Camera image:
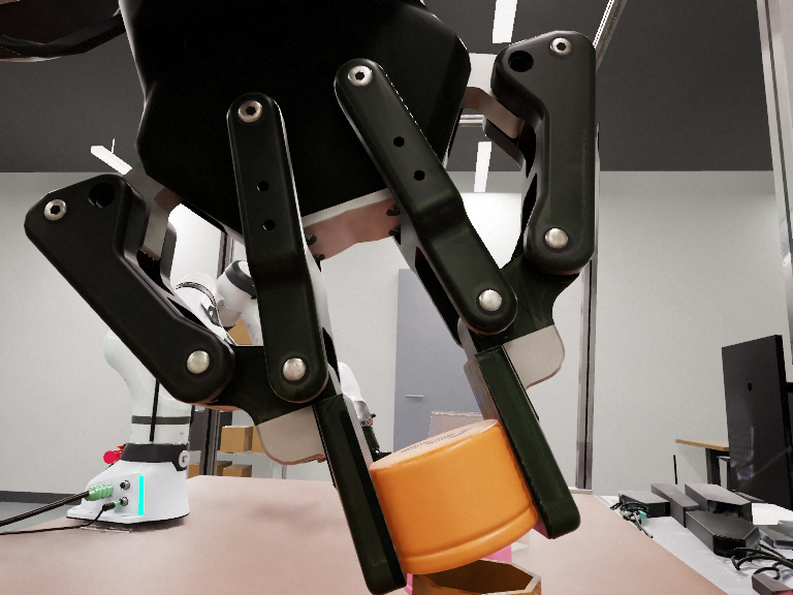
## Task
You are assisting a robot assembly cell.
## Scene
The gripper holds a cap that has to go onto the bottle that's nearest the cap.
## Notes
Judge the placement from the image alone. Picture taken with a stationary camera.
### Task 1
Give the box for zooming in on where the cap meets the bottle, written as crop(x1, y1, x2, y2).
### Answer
crop(300, 305, 590, 595)
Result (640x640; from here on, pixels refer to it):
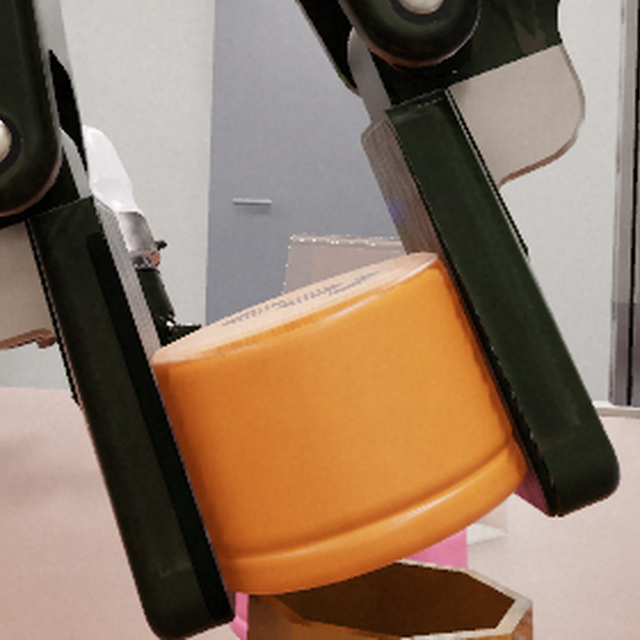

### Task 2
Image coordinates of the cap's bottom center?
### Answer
[372, 521]

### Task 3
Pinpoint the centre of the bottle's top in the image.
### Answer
[390, 594]

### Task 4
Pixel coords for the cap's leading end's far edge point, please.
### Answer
[371, 478]

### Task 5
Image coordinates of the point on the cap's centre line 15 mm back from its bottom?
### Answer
[314, 362]

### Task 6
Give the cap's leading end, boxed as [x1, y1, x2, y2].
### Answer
[214, 453, 532, 601]

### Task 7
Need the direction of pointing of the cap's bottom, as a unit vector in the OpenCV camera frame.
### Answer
[0.34, 0.92, -0.18]

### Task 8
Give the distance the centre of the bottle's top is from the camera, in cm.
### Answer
12.6 cm

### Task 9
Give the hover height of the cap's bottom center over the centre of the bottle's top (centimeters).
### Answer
0.6

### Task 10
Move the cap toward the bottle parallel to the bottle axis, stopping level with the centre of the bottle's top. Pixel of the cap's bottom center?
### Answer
[371, 595]

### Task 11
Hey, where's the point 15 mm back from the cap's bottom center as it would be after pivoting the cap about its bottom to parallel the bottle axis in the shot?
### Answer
[373, 353]

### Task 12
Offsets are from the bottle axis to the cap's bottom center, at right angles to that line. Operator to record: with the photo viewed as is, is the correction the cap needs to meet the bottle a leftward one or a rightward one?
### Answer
Rightward

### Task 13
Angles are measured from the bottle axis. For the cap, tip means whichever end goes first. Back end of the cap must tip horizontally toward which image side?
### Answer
Right

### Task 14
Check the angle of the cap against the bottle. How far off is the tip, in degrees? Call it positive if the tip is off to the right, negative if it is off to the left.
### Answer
+22°

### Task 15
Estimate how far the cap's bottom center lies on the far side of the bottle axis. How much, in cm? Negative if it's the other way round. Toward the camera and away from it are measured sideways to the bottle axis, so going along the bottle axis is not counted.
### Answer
-0.1

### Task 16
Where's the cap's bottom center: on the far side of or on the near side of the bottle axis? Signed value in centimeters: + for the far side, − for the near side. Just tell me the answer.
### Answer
-0.1

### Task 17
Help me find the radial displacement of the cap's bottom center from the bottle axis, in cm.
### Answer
0.2
